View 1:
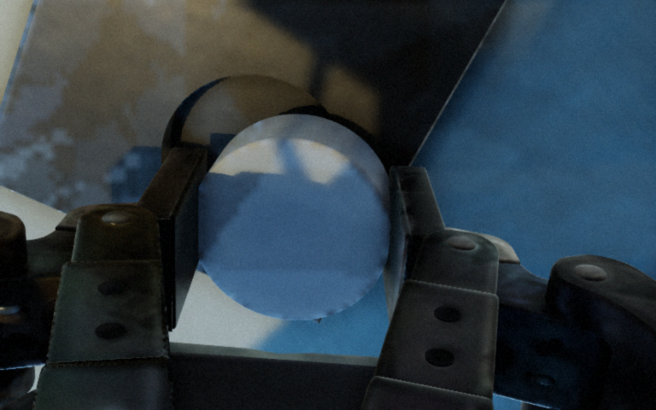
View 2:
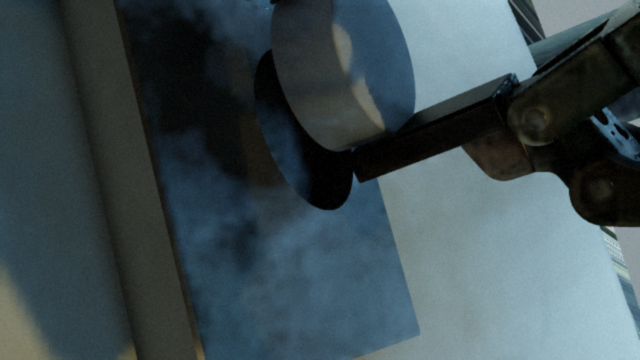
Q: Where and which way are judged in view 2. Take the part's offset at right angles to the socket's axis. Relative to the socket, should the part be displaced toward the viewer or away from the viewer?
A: Toward the viewer
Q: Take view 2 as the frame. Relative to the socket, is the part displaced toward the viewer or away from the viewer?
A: Away from the viewer
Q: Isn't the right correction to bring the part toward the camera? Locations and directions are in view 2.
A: Yes
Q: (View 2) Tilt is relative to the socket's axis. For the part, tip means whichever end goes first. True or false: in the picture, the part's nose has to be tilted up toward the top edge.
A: False
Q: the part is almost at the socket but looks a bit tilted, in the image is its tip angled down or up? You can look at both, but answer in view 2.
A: its tip is angled up.
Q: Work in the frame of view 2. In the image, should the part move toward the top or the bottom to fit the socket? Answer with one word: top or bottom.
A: bottom
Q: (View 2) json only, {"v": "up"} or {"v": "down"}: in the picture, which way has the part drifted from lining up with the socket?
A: {"v": "up"}
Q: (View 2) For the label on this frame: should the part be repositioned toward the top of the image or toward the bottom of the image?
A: Bottom
